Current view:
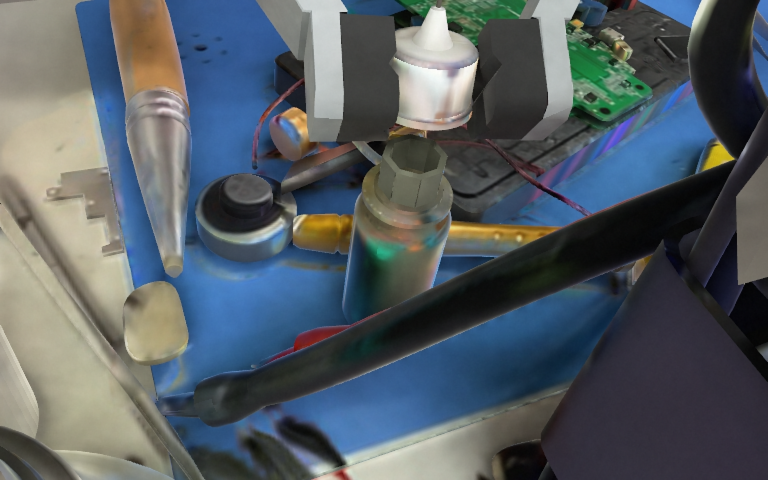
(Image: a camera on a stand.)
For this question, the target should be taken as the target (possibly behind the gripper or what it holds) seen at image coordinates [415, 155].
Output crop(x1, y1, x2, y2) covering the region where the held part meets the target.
crop(210, 0, 530, 320)
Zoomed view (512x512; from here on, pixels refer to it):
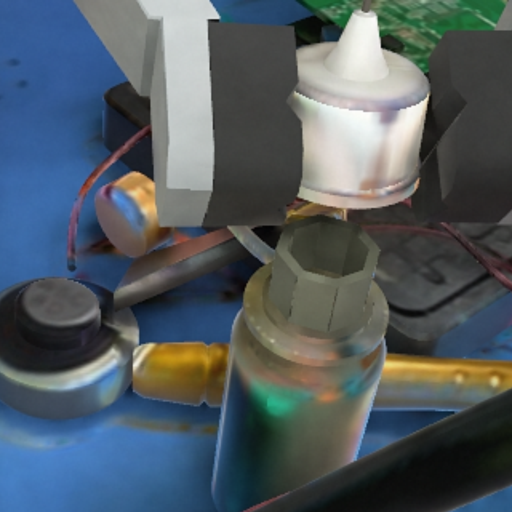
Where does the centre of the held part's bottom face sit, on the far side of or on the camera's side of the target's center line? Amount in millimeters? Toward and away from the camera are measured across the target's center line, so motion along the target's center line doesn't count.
far side, 2.6 mm
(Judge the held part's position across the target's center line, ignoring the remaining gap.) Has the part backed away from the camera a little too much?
Yes
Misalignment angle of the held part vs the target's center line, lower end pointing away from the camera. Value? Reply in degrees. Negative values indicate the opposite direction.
-9
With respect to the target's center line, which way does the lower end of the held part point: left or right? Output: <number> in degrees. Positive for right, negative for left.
3
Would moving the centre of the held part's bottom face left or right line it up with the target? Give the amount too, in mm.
right, 0.6 mm
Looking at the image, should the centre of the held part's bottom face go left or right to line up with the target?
right
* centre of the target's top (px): [328, 249]
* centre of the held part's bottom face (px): [340, 166]
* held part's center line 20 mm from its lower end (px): [365, 6]
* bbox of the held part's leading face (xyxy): [261, 129, 419, 208]
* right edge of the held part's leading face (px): [419, 179]
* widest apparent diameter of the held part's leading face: 160 px
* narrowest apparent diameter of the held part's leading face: 77 px
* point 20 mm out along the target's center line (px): [355, 120]
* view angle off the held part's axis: 62°
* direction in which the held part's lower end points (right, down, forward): [-0.10, 0.76, 0.64]
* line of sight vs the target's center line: 49°
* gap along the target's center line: 11.2 mm
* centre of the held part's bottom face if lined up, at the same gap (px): [342, 180]
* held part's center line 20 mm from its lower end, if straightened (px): [371, 20]
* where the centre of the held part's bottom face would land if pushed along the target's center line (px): [326, 235]
